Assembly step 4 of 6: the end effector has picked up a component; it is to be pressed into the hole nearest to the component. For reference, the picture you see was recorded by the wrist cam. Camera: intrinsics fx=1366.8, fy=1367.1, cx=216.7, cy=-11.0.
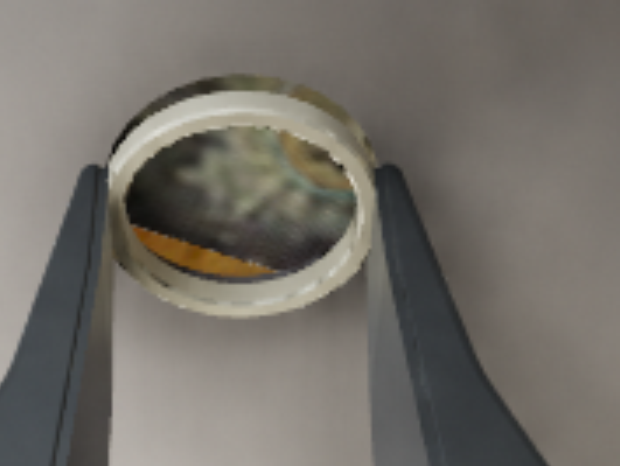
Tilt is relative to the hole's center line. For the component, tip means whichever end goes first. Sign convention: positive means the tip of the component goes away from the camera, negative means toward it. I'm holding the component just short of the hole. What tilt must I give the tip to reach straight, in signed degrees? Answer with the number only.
2
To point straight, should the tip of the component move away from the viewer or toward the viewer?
away
